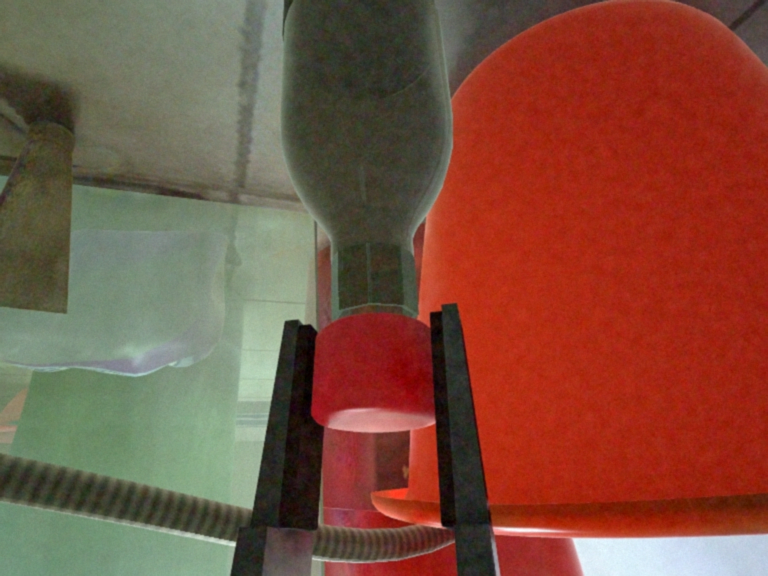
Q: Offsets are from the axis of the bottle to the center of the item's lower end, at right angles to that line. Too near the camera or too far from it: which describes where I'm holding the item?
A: Too near the camera.
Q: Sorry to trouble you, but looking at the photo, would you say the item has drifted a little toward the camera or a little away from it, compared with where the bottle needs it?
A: toward
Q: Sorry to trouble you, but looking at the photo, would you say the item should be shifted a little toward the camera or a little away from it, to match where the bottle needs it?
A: away
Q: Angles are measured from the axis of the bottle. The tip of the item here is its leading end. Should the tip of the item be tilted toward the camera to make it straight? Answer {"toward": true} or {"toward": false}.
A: {"toward": true}
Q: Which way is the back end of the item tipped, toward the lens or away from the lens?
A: Toward the lens
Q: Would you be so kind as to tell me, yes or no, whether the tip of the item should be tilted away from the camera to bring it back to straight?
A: No
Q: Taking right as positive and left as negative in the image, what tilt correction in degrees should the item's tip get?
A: -2°
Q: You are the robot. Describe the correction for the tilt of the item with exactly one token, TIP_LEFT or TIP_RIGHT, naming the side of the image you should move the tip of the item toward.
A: TIP_LEFT
